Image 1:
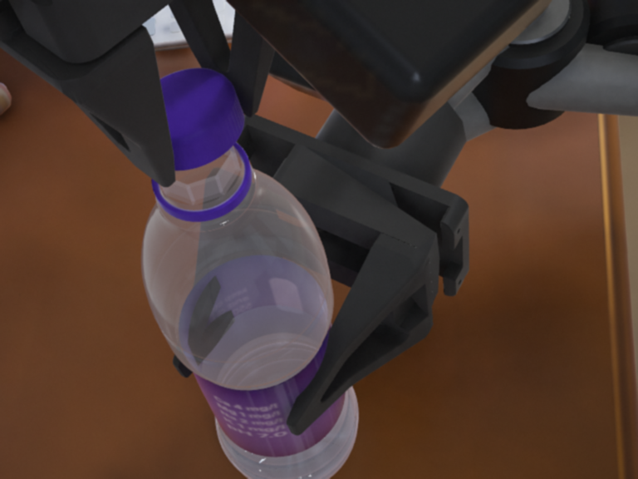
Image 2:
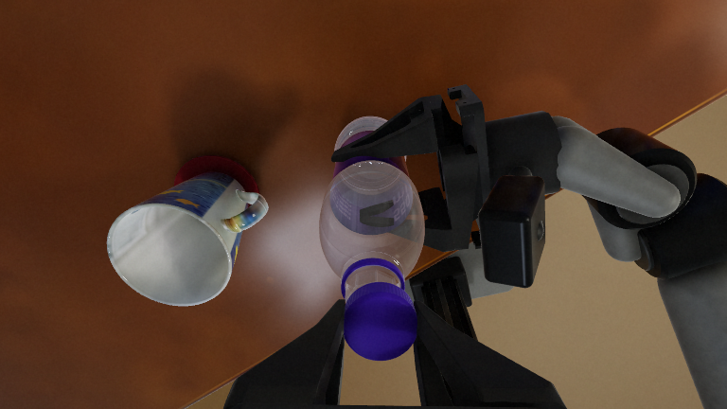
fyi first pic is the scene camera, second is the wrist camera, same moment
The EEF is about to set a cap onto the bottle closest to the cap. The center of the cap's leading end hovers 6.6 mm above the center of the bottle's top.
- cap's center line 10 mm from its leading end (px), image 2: (380, 327)
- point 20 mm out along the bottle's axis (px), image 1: (176, 107)
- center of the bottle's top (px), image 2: (373, 303)
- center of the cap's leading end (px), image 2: (379, 314)
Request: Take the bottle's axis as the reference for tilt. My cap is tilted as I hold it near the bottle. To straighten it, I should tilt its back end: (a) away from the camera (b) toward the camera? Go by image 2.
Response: a
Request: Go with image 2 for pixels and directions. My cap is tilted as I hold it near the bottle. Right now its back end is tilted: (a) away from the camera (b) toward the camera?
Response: b
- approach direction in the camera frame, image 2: [0.01, -0.44, 0.90]
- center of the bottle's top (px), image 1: (192, 152)
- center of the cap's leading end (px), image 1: (194, 132)
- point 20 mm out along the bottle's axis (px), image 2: (373, 338)
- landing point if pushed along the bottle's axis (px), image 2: (378, 303)
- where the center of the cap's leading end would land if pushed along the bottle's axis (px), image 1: (199, 147)
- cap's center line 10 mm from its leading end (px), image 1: (181, 106)
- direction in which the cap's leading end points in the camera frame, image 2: [0.00, -0.25, 0.97]
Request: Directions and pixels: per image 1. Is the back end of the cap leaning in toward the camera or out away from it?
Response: away
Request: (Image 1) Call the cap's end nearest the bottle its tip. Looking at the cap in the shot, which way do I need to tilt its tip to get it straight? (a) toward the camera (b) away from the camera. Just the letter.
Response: b
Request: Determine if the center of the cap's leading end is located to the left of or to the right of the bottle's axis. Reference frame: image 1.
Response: right
